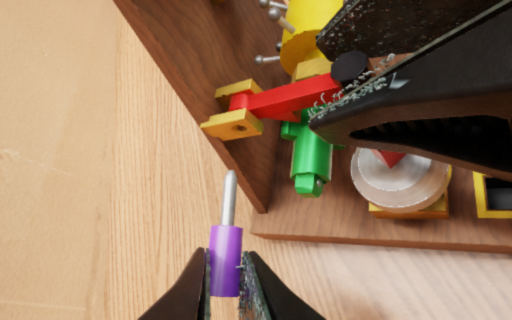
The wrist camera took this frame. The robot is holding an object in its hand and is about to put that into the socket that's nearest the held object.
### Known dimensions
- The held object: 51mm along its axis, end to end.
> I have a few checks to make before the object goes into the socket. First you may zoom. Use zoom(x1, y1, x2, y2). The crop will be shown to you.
zoom(130, 70, 310, 250)
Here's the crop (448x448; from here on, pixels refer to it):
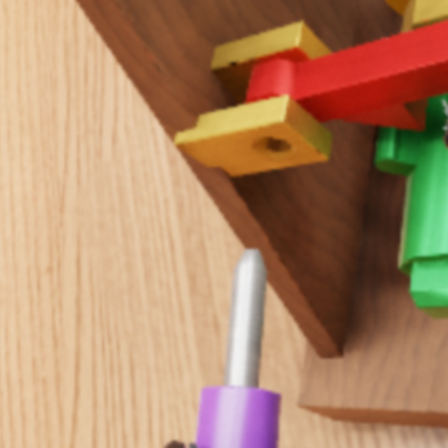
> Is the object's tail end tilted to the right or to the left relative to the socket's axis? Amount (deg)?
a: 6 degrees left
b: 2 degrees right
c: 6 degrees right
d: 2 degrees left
c
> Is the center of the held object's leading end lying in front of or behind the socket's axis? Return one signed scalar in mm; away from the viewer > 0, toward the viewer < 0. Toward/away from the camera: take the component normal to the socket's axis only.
-6
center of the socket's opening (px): [274, 148]
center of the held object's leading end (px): [252, 250]
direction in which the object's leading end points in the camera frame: [0.05, -0.93, 0.36]
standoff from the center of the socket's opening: 24 mm
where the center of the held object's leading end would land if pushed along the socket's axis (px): [274, 134]
